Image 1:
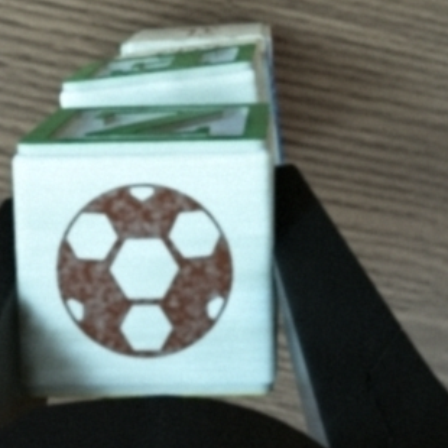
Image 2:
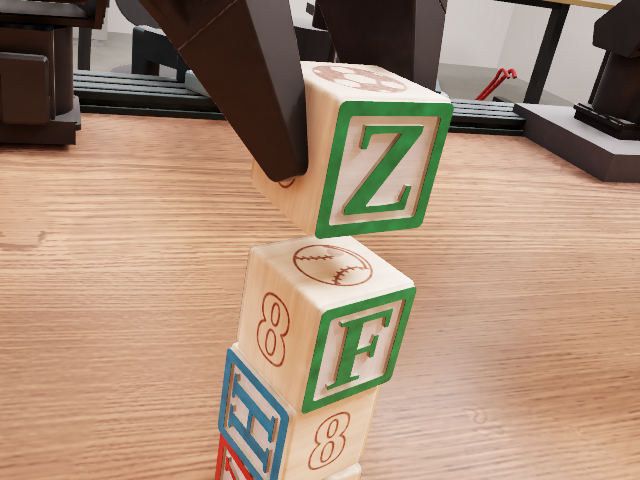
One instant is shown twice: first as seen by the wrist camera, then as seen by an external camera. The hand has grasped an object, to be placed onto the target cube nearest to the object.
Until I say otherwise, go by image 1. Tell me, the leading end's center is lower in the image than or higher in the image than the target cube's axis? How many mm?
Lower, 2.8 mm
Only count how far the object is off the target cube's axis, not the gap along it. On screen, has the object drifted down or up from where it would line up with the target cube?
Down
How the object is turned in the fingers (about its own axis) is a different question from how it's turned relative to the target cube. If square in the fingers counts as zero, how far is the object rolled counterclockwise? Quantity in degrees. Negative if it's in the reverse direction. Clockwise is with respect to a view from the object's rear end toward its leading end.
-6
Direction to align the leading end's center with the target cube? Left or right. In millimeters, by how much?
Left, 1.1 mm
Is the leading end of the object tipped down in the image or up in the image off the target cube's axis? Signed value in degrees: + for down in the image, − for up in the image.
0
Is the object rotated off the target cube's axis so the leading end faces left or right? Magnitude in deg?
Right, 1°
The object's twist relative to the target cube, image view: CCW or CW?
CW
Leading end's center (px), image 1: (169, 211)
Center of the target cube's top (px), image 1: (168, 170)
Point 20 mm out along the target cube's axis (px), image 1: (157, 200)
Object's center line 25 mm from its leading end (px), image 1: (148, 259)
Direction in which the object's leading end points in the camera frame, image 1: [0.04, -0.06, 1.00]
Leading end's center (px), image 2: (333, 205)
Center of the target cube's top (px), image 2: (333, 263)
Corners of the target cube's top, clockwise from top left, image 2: (247, 245), (342, 227), (420, 282), (321, 310)
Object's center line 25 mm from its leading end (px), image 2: (355, 99)
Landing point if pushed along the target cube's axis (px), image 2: (323, 258)
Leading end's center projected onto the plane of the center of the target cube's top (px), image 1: (176, 189)
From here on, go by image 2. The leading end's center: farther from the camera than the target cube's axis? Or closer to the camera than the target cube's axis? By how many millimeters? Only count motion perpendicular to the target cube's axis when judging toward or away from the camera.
Farther, 1.7 mm
